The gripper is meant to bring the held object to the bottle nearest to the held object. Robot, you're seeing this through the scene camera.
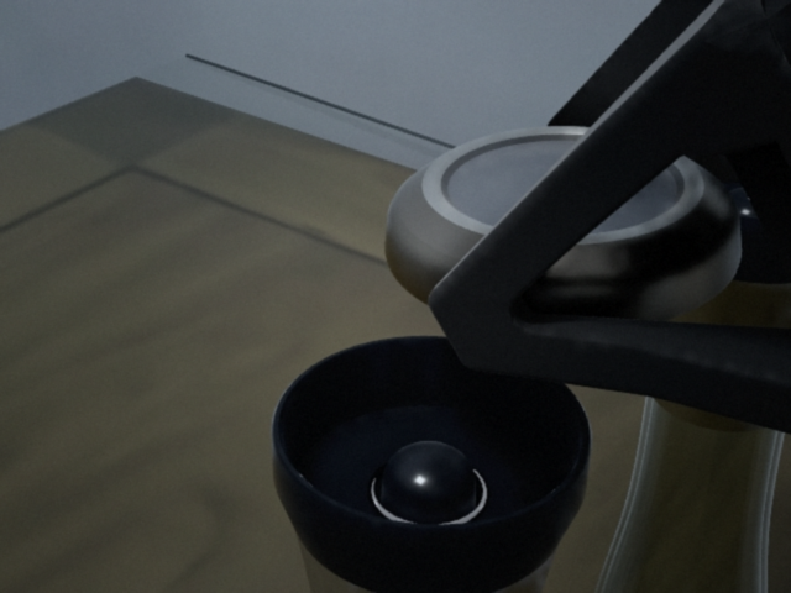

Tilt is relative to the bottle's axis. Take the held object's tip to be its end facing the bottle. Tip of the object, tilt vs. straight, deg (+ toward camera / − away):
1.7°

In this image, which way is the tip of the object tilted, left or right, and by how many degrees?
Right, 4.2 degrees

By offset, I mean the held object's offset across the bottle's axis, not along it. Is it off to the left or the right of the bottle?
right

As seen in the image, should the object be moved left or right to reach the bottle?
Left

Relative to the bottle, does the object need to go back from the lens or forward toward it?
Forward toward the lens, 15.9 mm.

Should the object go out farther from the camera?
No
